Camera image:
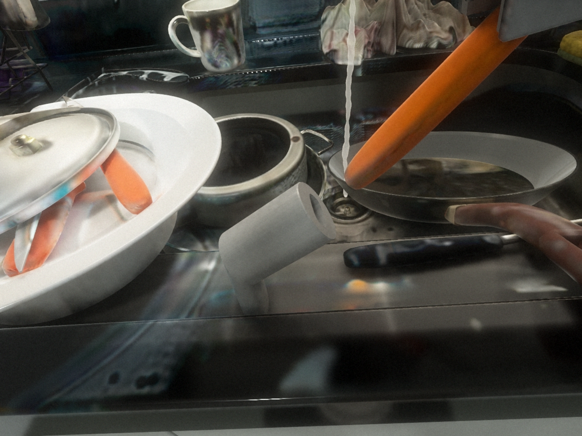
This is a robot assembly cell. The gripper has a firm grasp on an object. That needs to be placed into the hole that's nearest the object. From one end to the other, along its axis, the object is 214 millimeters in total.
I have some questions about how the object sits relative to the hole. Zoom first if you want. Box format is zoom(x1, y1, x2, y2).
zoom(270, 80, 490, 300)
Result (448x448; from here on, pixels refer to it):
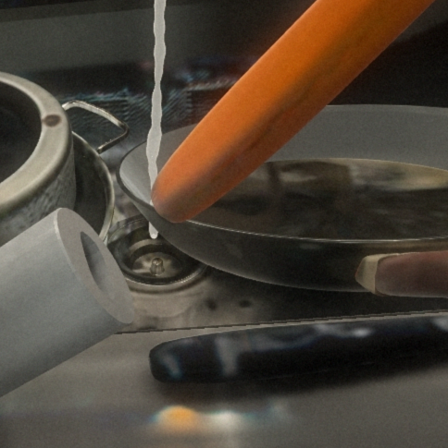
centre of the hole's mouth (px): [97, 264]
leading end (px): [161, 209]
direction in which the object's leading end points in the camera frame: [-0.59, 0.62, 0.51]
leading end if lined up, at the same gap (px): [165, 222]
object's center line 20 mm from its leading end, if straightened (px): [245, 157]
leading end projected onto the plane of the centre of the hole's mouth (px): [94, 251]
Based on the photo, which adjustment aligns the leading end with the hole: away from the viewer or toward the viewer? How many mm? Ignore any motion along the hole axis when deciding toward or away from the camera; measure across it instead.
toward, 3.7 mm
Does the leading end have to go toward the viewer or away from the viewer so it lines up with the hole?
toward
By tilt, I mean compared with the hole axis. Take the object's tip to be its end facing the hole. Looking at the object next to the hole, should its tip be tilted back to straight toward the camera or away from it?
Its tip should be tilted back toward the camera.
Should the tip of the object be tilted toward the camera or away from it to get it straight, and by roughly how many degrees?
Toward the camera, 10°
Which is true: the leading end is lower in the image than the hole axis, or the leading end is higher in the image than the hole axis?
higher
